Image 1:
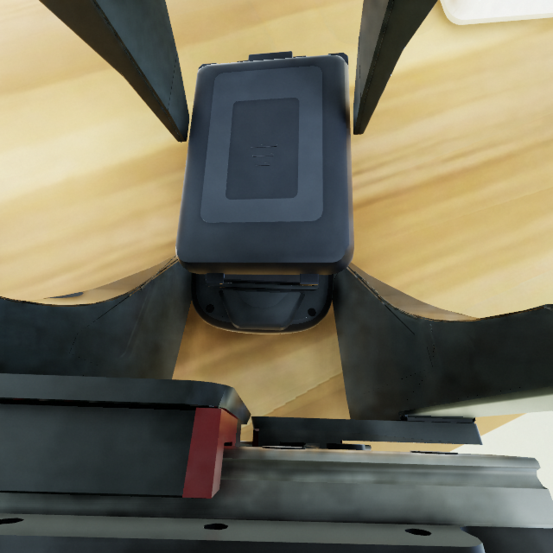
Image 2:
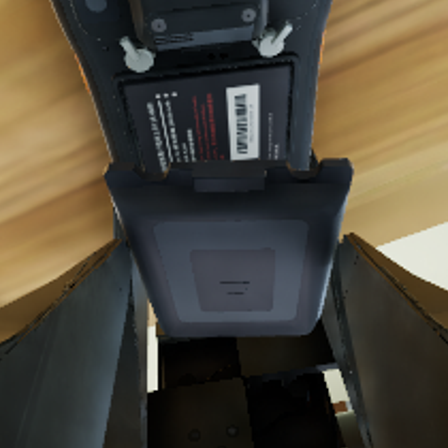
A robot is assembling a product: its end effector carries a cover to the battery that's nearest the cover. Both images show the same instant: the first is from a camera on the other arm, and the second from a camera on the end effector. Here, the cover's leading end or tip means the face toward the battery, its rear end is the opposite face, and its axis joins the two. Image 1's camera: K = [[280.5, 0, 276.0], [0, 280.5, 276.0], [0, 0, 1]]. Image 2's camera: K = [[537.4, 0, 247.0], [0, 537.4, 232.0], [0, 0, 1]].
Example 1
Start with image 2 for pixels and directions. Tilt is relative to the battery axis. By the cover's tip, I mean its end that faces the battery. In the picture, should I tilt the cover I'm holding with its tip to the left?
Yes
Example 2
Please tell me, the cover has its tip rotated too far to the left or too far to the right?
Too far to the right.
